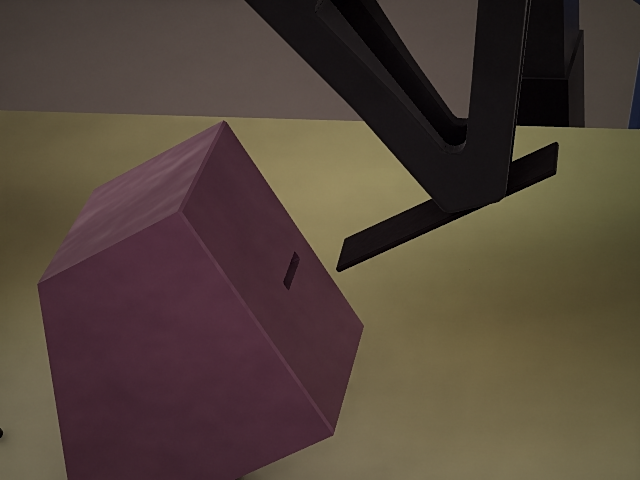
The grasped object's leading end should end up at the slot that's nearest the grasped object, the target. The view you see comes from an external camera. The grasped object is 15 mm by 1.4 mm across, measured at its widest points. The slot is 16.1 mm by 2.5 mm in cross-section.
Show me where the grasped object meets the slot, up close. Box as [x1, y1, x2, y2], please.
[270, 110, 510, 350]
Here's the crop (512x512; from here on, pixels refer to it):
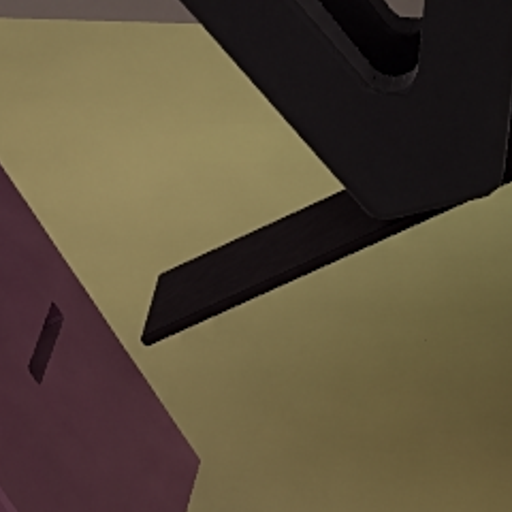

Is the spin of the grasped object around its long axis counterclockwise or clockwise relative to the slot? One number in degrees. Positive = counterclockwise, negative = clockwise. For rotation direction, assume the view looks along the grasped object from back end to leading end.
2

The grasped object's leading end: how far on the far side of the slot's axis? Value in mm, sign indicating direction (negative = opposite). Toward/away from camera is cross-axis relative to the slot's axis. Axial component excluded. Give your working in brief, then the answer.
Leading end at (151, 310), slot at (46, 342)
Gap along the axis ≈ 8.6 mm
Pushed straight in, it lands at (87, 341)
Its miss has a component of 37.4 px to the far side
Scale that way ≈ 3.43 px/mm
Offset = 37.4 / 3.43 = 10.9 mm
Final answer: 10.9

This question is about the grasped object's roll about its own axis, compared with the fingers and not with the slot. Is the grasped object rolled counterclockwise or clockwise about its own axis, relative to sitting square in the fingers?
Counterclockwise

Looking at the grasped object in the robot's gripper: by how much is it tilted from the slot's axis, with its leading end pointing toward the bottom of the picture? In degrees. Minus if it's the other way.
-1

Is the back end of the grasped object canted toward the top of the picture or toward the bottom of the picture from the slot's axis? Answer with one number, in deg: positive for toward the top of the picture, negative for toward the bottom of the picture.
-1
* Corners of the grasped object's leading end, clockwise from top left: (157, 273), (163, 283), (145, 349), (138, 339)
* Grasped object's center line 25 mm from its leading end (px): (344, 222)
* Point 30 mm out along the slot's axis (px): (277, 229)
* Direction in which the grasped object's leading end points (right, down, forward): [-0.85, 0.39, 0.36]
